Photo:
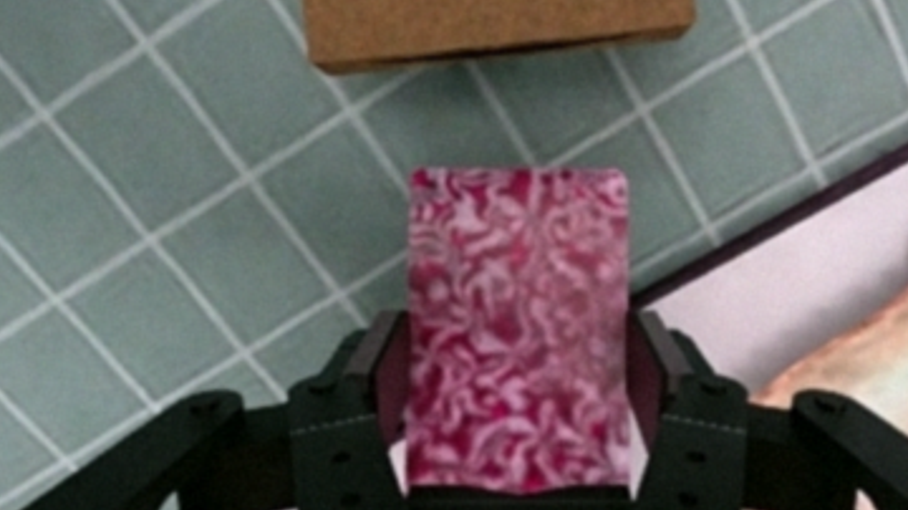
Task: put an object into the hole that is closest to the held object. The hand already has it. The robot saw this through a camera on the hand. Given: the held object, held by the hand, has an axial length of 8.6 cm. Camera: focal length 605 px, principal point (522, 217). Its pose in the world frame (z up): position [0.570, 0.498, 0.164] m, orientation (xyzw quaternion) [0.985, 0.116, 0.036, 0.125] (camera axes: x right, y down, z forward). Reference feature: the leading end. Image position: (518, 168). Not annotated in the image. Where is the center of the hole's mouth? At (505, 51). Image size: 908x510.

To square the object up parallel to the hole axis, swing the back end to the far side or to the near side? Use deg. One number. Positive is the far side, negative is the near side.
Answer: 4

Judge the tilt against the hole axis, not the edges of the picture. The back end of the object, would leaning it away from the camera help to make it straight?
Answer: Yes

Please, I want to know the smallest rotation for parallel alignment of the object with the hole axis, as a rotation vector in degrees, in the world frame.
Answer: [3, 3, 6]

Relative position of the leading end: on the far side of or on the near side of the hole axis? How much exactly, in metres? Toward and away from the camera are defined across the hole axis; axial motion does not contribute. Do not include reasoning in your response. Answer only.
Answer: far side, 0.021 m

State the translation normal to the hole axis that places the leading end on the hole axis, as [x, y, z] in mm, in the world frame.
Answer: [-2.3, 5.3, 20.6]

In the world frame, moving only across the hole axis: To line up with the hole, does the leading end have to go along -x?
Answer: yes

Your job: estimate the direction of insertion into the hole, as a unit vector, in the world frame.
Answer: [-0.32, 0.91, -0.27]
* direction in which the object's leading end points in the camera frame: [0.00, -1.00, 0.09]
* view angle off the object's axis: 81°
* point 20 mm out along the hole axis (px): (515, 138)
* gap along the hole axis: 0.025 m
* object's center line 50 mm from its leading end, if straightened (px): (539, 359)
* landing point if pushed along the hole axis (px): (508, 74)
